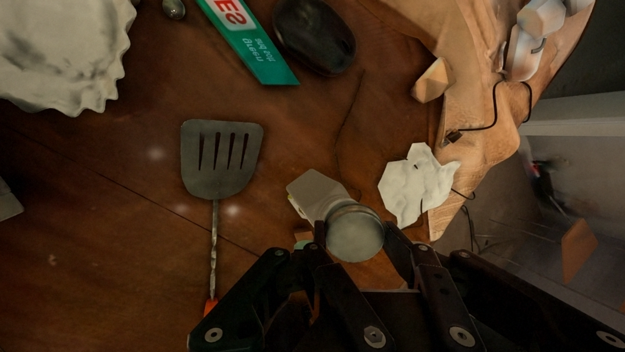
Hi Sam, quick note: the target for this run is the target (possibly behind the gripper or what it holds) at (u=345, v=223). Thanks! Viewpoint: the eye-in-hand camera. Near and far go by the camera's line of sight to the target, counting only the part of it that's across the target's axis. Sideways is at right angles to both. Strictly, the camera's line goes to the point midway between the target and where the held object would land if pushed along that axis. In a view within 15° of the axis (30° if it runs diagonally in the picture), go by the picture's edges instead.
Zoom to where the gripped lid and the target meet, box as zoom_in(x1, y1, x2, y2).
zoom_in(300, 170, 400, 270)
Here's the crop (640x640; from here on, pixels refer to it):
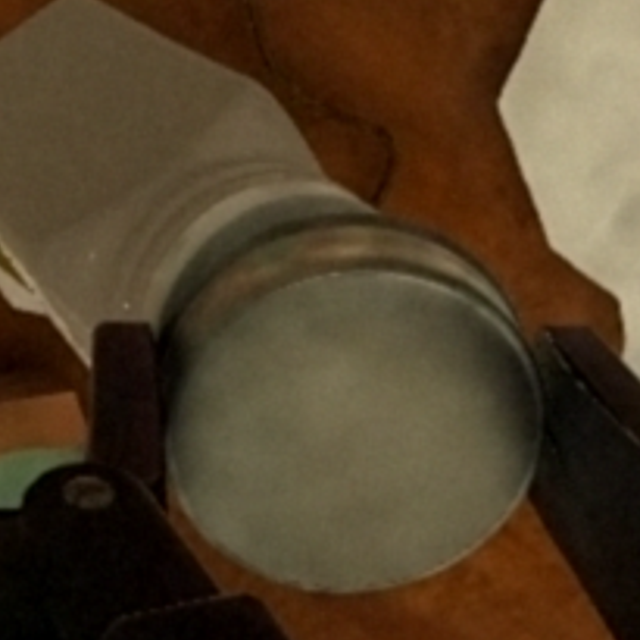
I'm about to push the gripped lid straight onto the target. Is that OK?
No. Swing the gripped lid's tail end 19° up in the image and 10° away from the camera, pivoting on its leading end. Then slide it straight on.
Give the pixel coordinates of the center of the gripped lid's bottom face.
(337, 380)
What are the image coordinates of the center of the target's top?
(293, 340)
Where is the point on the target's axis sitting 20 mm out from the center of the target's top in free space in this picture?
(378, 412)
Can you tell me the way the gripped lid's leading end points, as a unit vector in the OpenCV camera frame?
[0.01, -0.32, 0.95]
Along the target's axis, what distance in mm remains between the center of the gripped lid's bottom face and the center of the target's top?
11.6 mm
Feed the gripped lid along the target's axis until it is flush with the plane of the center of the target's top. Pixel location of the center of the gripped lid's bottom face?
(290, 341)
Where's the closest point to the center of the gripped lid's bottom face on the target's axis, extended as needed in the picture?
(340, 380)
